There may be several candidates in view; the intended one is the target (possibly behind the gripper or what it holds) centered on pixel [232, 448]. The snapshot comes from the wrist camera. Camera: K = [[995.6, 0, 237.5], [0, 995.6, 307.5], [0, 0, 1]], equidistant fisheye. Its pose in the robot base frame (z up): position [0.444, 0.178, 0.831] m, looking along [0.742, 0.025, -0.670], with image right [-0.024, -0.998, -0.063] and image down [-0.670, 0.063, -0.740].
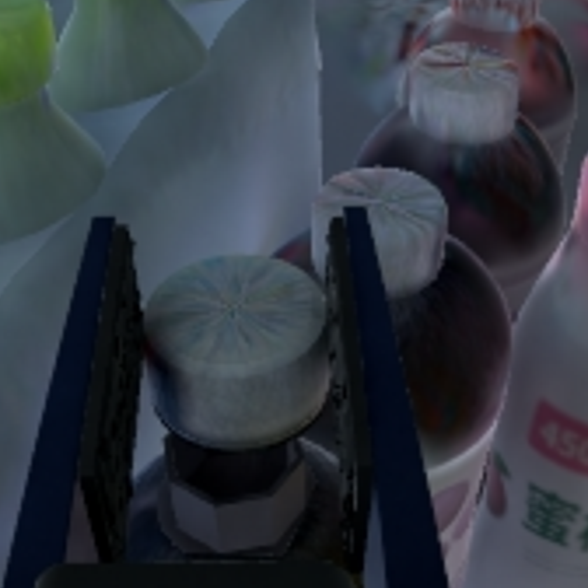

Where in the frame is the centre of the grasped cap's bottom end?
(240, 385)
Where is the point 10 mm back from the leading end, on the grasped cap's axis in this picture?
(236, 344)
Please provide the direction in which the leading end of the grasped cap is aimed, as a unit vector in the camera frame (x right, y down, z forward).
[0.07, 0.74, 0.67]
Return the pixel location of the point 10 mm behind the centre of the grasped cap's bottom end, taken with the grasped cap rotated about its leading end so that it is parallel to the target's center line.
(236, 344)
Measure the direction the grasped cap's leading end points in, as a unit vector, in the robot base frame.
[0.00, -0.01, -1.00]
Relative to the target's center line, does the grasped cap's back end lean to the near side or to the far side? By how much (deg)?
0°
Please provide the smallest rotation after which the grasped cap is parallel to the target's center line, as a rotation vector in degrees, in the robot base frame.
[0, 0, 0]
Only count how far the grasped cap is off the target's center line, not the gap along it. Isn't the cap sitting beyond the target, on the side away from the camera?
Yes
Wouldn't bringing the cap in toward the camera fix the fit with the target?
Yes
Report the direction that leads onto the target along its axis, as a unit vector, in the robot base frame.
[0.00, 0.00, -1.00]
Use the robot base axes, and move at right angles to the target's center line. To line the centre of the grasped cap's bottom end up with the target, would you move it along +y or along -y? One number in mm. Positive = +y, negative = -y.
2
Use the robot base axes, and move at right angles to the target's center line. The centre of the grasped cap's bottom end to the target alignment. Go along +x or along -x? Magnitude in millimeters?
5 mm -x
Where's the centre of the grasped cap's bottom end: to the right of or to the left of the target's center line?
right
